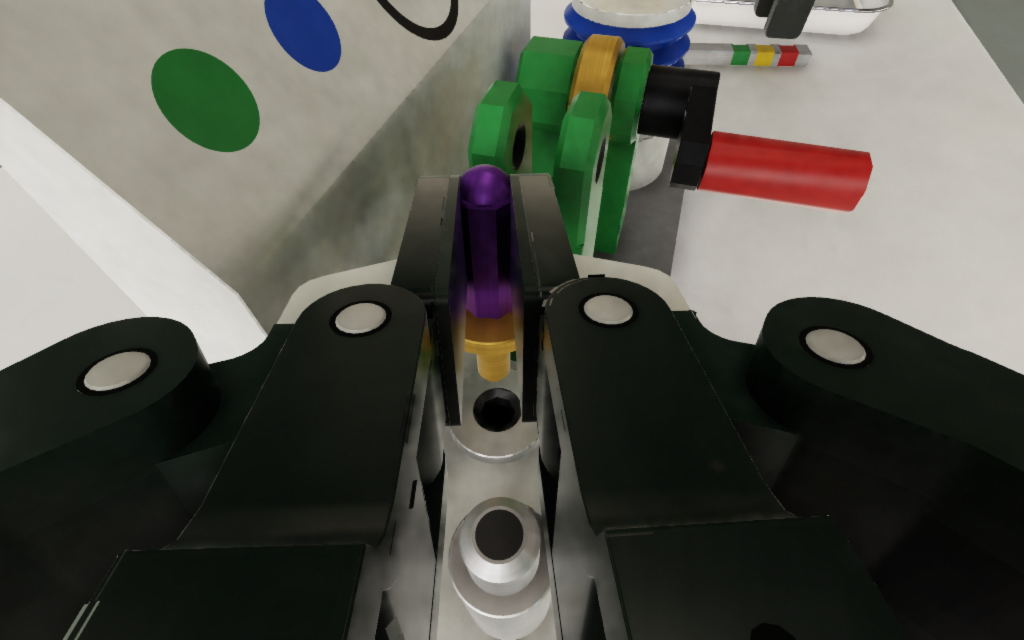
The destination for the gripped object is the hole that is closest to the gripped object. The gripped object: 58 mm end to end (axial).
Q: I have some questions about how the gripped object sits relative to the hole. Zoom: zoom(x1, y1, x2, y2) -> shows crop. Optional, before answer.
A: zoom(410, 290, 620, 500)
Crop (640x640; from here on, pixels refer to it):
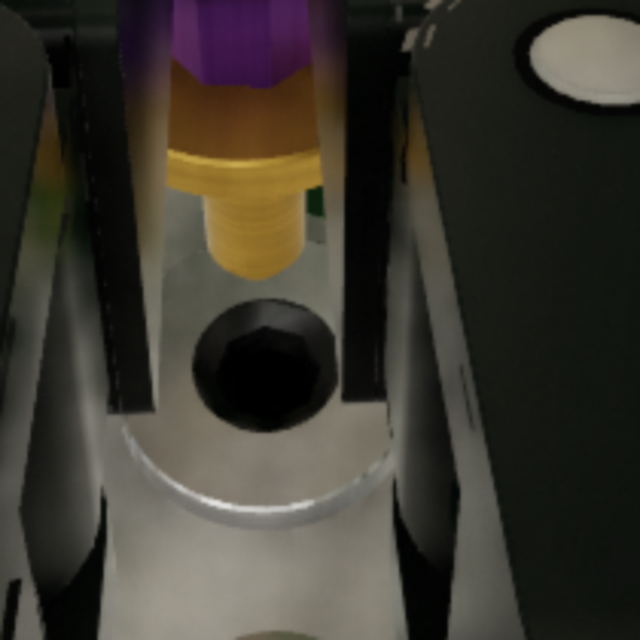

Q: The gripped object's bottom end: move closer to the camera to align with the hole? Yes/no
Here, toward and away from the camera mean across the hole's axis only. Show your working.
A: Leading end at x=257, y=256, hole at x=266, y=363
Gap along the axis ≈ 8.2 mm
Pushed straight in, it lands at x=262, y=307
Its miss has a component of 56.4 px farther from the camera
Scale that way ≈ 10.35 px/mm
Offset = 56.4 / 10.35 = 5.4 mm
So: Yes

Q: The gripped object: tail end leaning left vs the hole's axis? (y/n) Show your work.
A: Leading end at x=257, y=256
20 mm back along its center line: x=249, y=100
If it were straight, that would be at x=242, y=109
The difference has a component of 8.1 px right
At about 13.9 px/mm, that's 8.1 / 13.9 = 0.6 mm
Its tail end leans asin(0.6 / 20) = 2° that way, so its leading end points left
So: No

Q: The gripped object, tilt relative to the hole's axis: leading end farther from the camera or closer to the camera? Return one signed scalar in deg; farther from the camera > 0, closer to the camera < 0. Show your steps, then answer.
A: If it were straight, the gripped object would be seen about 32° from end-on
It's seen about 34° from end-on
Its tail end leans 34 - 32 = 2° farther from the camera, so its leading end points closer to the camera
So: -2
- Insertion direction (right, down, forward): [0.03, 0.62, 0.79]
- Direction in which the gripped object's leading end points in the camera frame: [0.00, 0.65, 0.76]
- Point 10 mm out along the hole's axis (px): x=260, y=303
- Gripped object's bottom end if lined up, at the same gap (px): x=261, y=314
